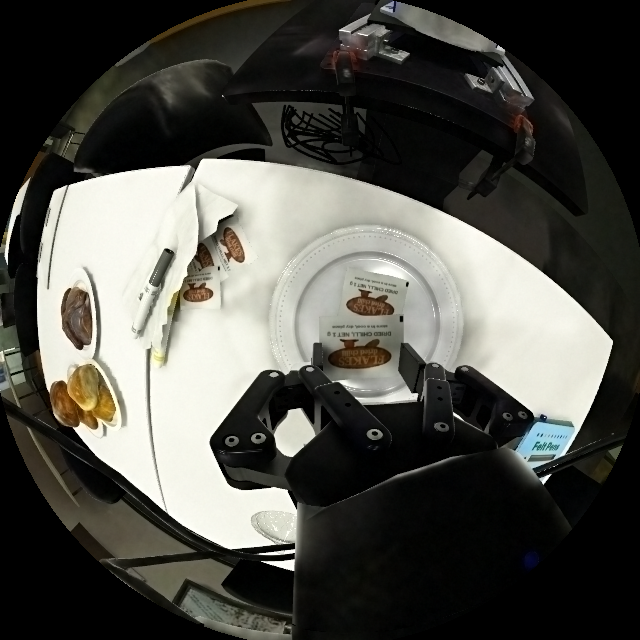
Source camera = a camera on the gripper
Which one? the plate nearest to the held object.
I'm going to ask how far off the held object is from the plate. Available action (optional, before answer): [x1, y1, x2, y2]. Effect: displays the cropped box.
[220, 170, 560, 510]
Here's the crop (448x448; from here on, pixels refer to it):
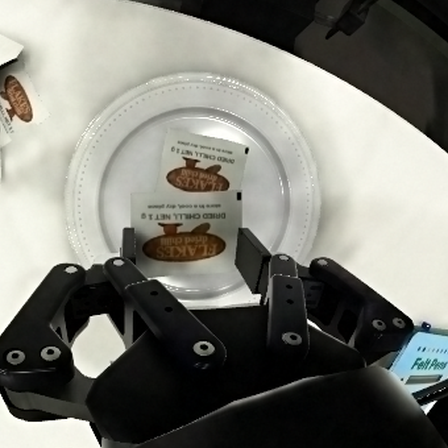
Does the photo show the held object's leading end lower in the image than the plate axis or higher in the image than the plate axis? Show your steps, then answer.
Leading end at (187, 234), plate at (198, 209)
Gap along the axis ≈ 40.1 mm
Pushed straight in, it lands at (183, 220)
Its miss has a component of 11.0 px toward the bottom of the picture
Scale that way ≈ 1.44 px/mm
Offset = 11.0 / 1.44 = 7.6 mm
=> Lower
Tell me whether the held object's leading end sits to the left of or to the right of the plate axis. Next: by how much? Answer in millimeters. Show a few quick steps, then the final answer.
Leading end at (187, 234), plate at (198, 209)
Gap along the axis ≈ 40.1 mm
Pushed straight in, it lands at (183, 220)
Its miss has a component of 14.5 px to the left
Scale that way ≈ 1.45 px/mm
Offset = 14.5 / 1.45 = 10.0 mm
=> 10.0 mm left
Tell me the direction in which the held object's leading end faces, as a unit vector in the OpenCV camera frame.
[-0.01, -0.05, 1.00]
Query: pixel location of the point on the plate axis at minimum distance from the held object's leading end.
(205, 220)
